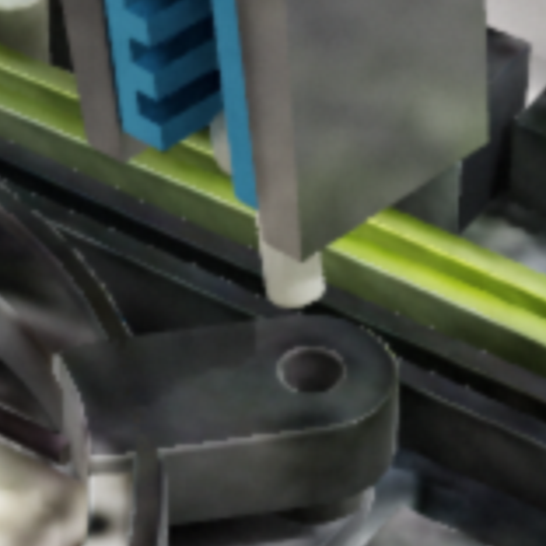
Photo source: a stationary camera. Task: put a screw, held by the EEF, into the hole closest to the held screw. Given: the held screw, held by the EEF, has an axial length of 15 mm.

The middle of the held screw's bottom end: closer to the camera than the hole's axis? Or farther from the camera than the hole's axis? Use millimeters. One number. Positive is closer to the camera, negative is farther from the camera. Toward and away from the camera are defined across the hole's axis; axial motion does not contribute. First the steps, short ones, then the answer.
Bottom at (295, 293), hole at (311, 369)
Gap along the axis ≈ 5.8 mm
Pushed straight in, it lands at (294, 357)
Its miss has a component of 11.2 px farther from the camera
Scale that way ≈ 9.92 px/mm
Offset = 11.2 / 9.92 = 1.1 mm
Final answer: -1.1

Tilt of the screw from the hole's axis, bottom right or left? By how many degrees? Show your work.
Bottom at (295, 293)
10 mm back along its center line: (280, 173)
If it were straight, that would be at (297, 177)
The difference has a component of 17.4 px left
At about 15.37 px/mm, that's 17.4 / 15.37 = 1.1 mm
Its tail end leans asin(1.1 / 10) = 6° that way, so its bottom points right
Final answer: 6° right

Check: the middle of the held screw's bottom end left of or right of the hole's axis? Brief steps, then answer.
Bottom at (295, 293), hole at (311, 369)
Gap along the axis ≈ 5.8 mm
Pushed straight in, it lands at (294, 357)
Its miss has a component of 17.4 px left
Scale that way ≈ 14.74 px/mm
Offset = 17.4 / 14.74 = 1.2 mm
Final answer: left

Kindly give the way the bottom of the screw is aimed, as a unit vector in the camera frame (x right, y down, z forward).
[0.13, 0.80, 0.59]

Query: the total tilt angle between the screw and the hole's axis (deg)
7
